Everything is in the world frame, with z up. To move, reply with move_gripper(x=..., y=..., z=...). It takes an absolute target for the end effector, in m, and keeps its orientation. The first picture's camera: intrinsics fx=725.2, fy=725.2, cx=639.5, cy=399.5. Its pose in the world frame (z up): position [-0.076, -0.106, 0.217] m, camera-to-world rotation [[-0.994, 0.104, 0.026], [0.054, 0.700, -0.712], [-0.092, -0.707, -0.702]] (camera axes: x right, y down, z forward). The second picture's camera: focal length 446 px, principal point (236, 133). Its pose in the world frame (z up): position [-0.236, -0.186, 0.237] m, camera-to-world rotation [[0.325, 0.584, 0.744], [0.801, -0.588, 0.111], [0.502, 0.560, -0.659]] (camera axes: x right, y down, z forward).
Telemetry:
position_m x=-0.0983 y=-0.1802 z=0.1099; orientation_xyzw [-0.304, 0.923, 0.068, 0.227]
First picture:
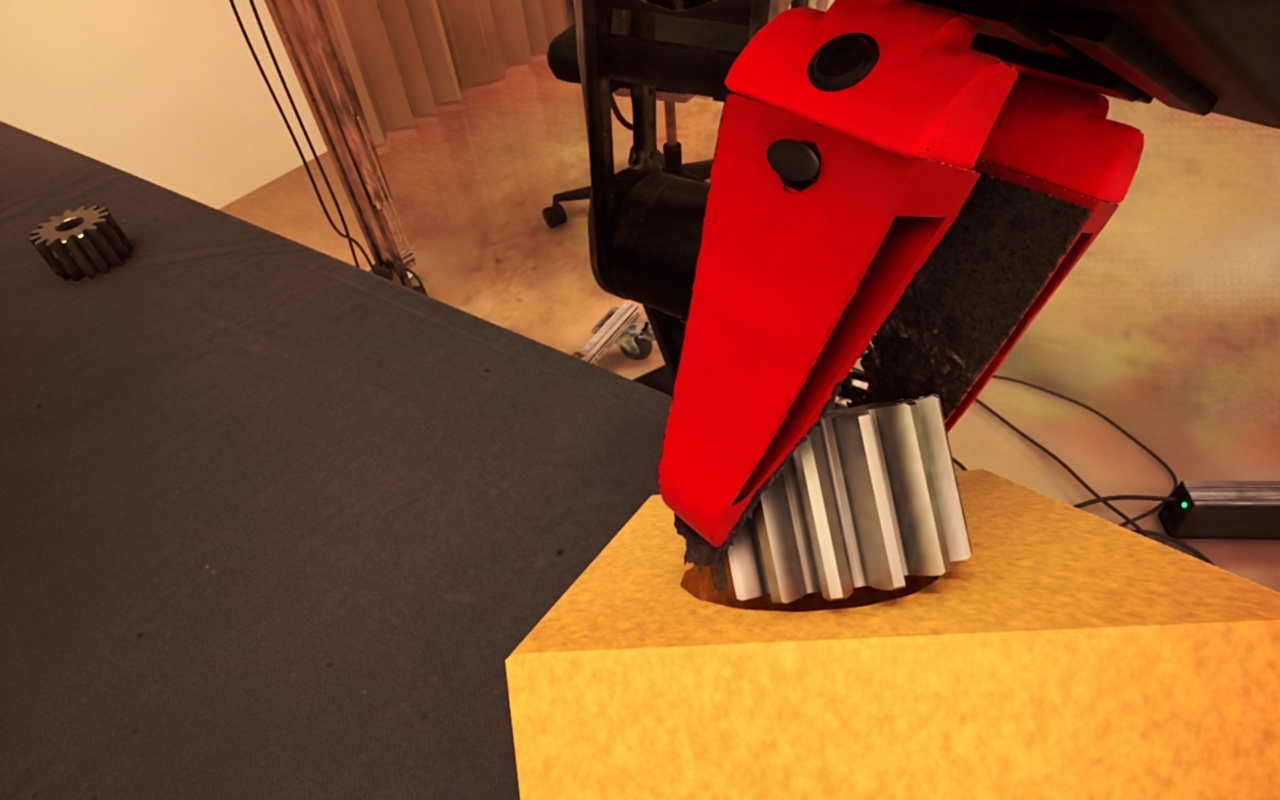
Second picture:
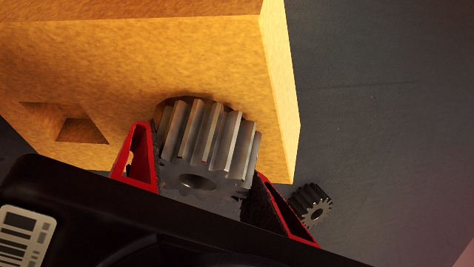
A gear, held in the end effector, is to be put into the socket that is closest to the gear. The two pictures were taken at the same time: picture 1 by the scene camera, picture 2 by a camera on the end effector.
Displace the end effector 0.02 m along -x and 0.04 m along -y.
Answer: move_gripper(x=-0.1183, y=-0.2202, z=0.1099)
